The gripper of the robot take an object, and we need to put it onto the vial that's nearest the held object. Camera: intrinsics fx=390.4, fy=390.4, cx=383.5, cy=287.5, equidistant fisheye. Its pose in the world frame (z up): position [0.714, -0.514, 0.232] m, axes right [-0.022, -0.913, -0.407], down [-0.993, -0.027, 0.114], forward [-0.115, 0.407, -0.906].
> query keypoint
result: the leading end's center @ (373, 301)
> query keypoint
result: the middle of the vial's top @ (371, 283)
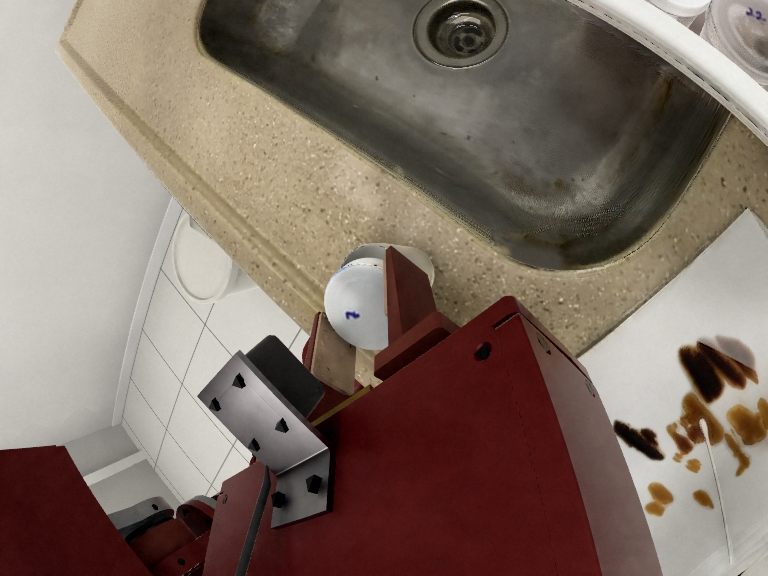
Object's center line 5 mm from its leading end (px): (369, 305)
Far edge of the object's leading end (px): (335, 311)
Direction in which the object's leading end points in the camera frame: [0.30, -0.33, 0.89]
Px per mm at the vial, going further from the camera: 1.8
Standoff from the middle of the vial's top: 7.5 mm
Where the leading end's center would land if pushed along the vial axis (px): (379, 299)

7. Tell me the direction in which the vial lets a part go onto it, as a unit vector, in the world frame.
[0.00, 0.00, -1.00]

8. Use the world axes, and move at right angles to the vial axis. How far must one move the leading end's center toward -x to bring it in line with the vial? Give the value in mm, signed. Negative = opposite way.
-7.8

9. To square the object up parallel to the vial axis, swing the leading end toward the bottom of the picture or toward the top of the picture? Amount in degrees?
Down, 14°

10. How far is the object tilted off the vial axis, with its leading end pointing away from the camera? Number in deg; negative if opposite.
2

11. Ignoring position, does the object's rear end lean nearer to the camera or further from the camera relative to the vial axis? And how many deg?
Nearer, 2°

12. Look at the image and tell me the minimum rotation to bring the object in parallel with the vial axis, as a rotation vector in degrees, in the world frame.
[-6, 13, 0]

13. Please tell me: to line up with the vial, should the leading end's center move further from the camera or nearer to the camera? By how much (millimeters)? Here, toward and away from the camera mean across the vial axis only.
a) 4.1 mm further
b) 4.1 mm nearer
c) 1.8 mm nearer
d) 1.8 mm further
d
